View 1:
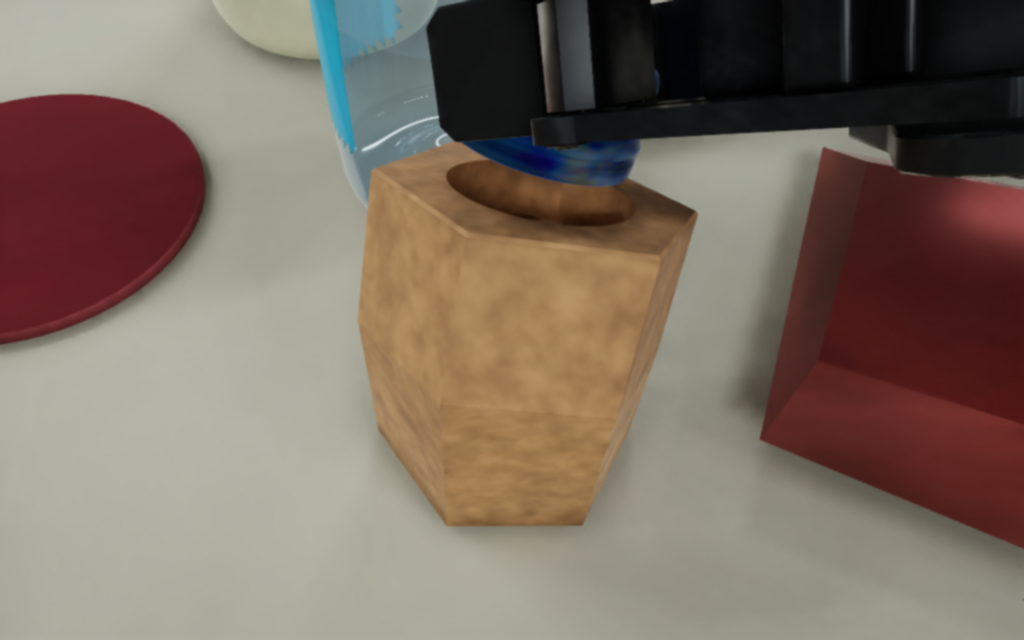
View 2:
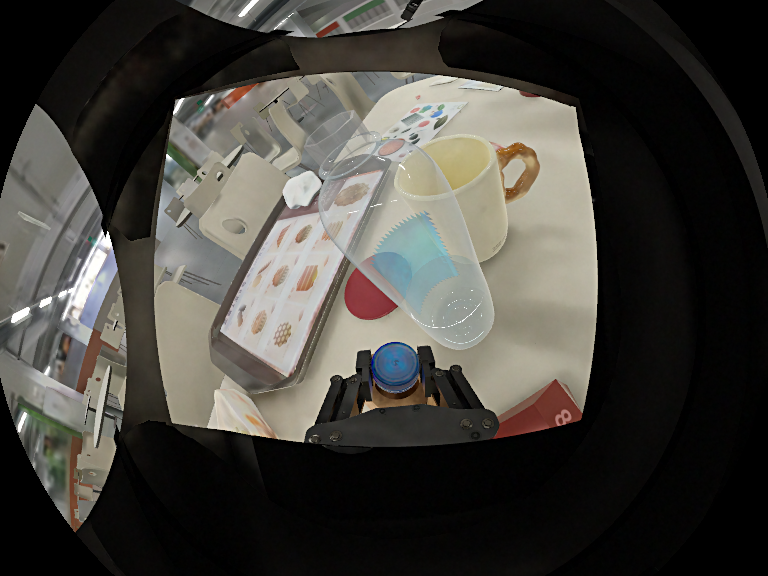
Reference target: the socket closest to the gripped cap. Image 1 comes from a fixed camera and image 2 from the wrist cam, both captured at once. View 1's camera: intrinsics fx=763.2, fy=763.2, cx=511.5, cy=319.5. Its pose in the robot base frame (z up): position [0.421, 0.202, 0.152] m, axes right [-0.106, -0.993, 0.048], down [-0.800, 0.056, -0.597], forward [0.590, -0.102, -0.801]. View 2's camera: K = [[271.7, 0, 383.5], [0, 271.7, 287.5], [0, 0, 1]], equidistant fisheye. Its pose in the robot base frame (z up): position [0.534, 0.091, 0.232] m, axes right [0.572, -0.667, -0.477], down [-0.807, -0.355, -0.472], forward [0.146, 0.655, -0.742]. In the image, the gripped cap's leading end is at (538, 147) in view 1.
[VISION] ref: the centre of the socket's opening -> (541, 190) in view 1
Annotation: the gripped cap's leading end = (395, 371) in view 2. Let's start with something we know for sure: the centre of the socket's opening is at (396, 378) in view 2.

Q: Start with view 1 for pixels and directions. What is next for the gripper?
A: Swing the gripped cap's back end 6° left and 2° away from the camera, pivoting on its leading end. Shift the gripped cap 1.8 mm right and 0.5 mm towards the camera. Then push it straight in.
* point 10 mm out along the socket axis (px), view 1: (552, 131)
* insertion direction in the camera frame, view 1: [-0.17, 0.88, 0.45]
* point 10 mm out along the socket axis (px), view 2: (396, 371)
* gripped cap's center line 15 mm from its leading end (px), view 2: (395, 363)
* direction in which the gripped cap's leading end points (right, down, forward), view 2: [0.05, 0.62, 0.78]
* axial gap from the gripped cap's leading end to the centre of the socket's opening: 6.9 mm
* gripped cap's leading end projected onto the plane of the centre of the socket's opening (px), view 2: (396, 376)
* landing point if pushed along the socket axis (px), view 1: (531, 187)
